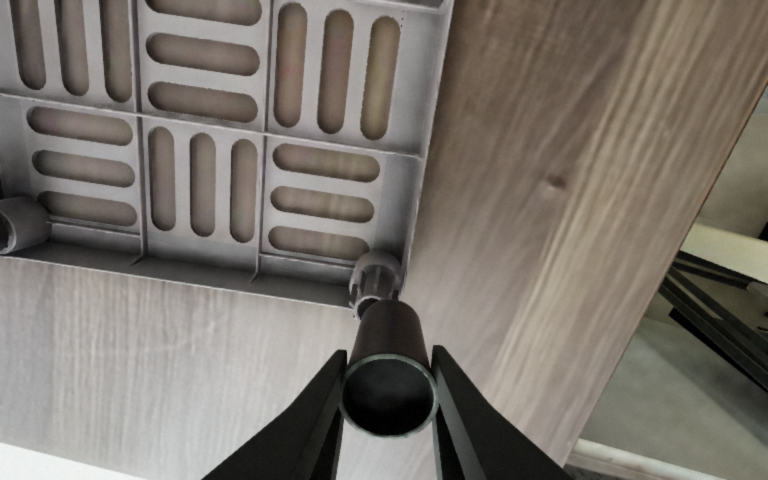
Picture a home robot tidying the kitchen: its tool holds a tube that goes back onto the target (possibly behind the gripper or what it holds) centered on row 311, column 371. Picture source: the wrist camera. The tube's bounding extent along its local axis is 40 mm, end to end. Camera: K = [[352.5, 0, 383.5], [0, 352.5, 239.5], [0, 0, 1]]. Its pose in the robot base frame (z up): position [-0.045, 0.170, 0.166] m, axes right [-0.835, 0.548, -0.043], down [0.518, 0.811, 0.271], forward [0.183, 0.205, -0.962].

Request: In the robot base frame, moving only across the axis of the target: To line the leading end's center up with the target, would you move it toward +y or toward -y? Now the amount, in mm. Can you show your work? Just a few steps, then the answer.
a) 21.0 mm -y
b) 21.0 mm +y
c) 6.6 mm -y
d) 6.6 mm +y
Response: Move to the right ≈ -7.7 mm, along [-0.78, 0.63, 0.00]
Move away from the viewer ≈ -2.3 mm, along [0.63, 0.78, 0.00]
y: -7.7 × 0.63 + -2.3 × 0.78 = -6.6 mm
So: c

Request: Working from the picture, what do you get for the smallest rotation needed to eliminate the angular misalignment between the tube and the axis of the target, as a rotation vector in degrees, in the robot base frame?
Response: [0, 1, 0]

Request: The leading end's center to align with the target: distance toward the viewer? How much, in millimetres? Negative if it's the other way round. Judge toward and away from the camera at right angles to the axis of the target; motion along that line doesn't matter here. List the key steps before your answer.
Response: Leading end at [390, 325], target at [371, 311]
Gap along the axis ≈ 4.8 mm
Pushed straight on, it lands at [390, 318]
Its miss has a component of 5.4 px away from the viewer
Scale that way ≈ 2.31 px/mm
Offset = 5.4 / 2.31 = 2.3 mm
So: 2.3

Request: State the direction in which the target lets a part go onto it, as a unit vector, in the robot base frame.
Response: [0.00, 0.00, -1.00]

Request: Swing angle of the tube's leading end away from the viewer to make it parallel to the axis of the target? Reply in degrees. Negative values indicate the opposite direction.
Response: 0

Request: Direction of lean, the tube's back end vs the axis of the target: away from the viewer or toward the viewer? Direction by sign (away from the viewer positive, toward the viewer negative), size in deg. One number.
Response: 0

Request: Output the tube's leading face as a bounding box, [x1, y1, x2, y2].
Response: [360, 297, 420, 351]

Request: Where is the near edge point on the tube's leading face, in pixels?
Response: [393, 297]

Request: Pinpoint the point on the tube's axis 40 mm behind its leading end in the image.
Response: [388, 399]

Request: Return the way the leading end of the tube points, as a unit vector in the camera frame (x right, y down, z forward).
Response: [0.03, -0.27, 0.96]

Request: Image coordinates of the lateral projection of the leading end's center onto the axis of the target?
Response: [370, 317]
